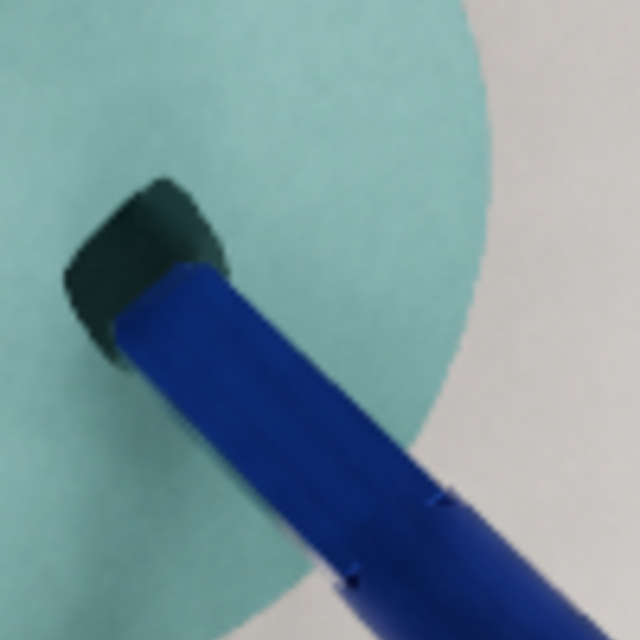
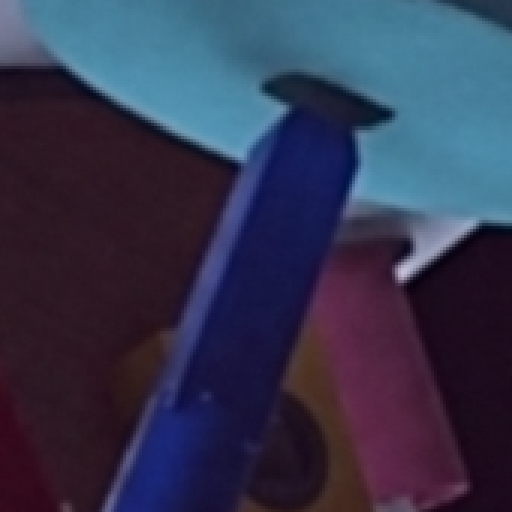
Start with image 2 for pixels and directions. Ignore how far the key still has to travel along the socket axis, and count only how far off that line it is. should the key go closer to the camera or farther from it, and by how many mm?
farther from the camera, 2 mm
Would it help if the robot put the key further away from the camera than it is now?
Yes
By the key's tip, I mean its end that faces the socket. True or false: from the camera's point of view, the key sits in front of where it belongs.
True
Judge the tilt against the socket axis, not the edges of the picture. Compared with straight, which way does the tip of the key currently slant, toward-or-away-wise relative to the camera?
Away from the camera
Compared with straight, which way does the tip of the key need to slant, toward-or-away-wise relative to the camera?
Toward the camera
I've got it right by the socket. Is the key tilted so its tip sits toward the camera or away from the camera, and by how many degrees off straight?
Tip away from the camera, 11°
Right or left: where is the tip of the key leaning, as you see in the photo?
right
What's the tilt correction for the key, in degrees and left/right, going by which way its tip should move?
3° left
